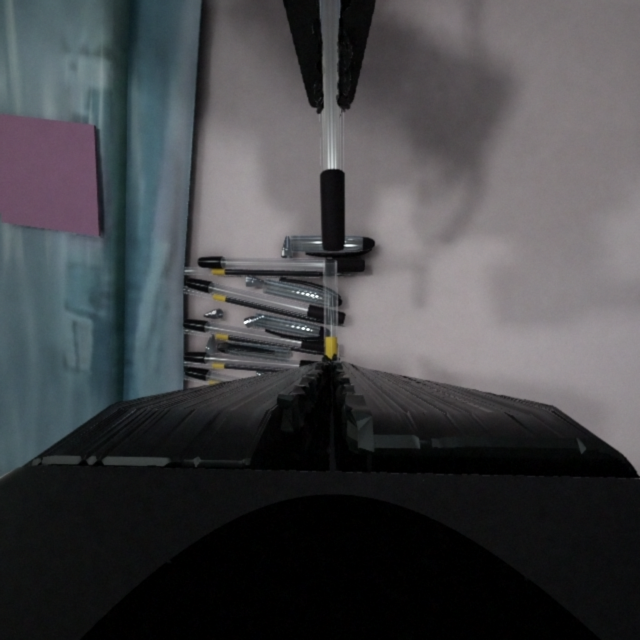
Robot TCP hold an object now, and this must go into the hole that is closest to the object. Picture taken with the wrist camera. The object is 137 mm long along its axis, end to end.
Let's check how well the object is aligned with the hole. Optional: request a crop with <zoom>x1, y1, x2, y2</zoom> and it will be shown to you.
<zoom>250, 220, 360, 330</zoom>
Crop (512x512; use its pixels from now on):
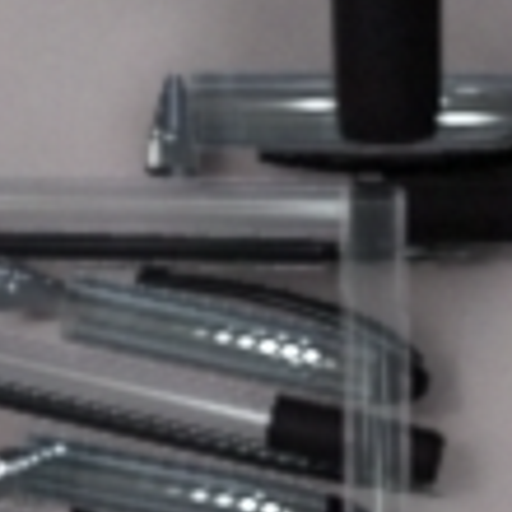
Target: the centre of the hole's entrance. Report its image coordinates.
(388, 140)
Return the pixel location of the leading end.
(372, 194)
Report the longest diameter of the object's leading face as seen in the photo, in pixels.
63 px
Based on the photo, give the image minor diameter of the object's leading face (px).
20 px
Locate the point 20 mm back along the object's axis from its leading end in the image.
(376, 418)
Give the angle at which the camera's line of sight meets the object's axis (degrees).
72 degrees
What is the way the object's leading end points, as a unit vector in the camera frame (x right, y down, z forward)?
[-0.01, -1.00, 0.07]
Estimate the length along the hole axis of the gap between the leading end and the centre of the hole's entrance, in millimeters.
4.5 mm
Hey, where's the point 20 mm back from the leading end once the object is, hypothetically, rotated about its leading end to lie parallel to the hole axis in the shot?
(380, 415)
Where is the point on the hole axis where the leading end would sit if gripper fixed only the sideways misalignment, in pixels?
(390, 193)
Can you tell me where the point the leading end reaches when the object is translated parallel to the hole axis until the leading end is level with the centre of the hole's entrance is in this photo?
(370, 141)
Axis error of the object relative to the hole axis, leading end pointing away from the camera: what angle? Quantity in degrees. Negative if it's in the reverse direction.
18
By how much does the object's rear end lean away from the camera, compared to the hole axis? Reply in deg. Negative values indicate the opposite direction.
-18
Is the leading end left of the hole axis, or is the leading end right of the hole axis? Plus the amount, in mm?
left, 1.5 mm
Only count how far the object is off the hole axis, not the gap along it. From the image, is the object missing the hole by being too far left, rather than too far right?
Yes
